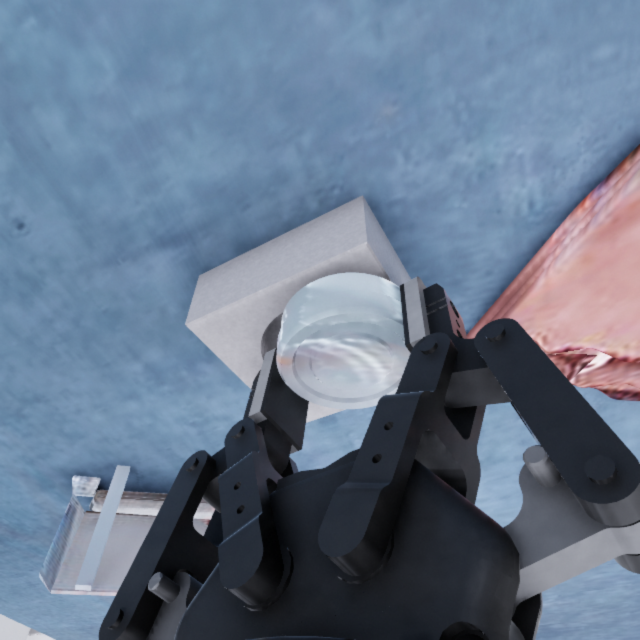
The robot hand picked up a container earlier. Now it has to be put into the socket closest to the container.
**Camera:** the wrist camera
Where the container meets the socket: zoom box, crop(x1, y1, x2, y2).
crop(150, 90, 500, 440)
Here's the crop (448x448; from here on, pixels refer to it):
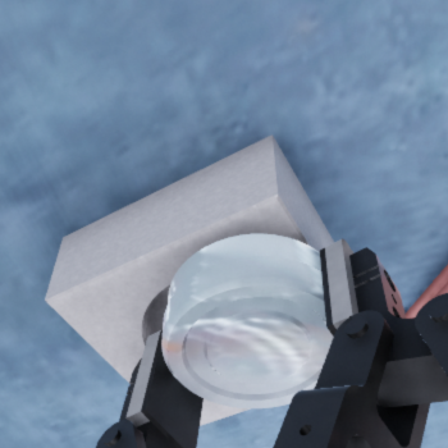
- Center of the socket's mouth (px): x=226, y=334
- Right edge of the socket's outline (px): x=311, y=332
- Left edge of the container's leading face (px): x=169, y=300
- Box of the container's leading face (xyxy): [169, 230, 339, 353]
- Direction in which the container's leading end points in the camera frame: [-0.02, -0.69, 0.73]
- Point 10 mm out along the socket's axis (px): x=226, y=357
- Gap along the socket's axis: 2.2 mm
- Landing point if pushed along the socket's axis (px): x=254, y=292
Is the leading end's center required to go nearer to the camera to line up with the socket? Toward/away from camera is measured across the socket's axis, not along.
No
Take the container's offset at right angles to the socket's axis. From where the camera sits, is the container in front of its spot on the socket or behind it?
in front
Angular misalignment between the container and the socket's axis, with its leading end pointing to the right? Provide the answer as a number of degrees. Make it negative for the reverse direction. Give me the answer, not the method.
-1.5
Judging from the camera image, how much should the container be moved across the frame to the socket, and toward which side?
8.8 mm toward the left
